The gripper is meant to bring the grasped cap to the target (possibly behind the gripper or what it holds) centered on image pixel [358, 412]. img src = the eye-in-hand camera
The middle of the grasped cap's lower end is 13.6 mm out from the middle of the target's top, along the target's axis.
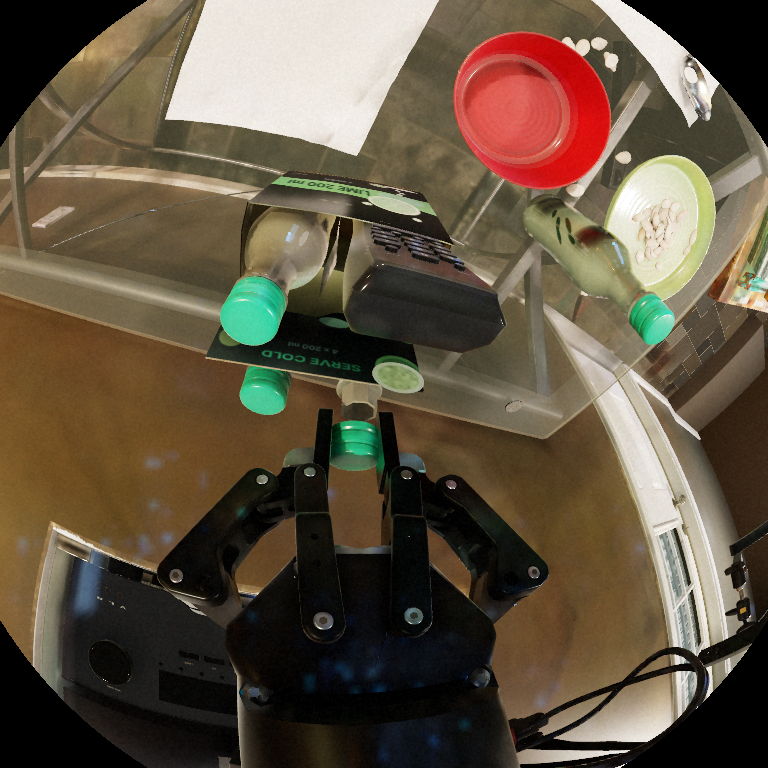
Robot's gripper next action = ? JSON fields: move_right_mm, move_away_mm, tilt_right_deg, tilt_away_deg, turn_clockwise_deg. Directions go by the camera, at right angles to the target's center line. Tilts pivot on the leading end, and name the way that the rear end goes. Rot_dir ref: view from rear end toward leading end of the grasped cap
{"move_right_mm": 2.4, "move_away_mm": 1.0, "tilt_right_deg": 0, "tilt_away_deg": -5, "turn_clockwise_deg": 0}
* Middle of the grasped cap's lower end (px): [354, 432]
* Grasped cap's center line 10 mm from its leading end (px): [353, 450]
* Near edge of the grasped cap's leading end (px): [354, 420]
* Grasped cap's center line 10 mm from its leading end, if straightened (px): [353, 449]
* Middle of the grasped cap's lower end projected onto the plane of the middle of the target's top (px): [354, 410]
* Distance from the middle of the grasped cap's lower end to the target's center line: 2.6 mm
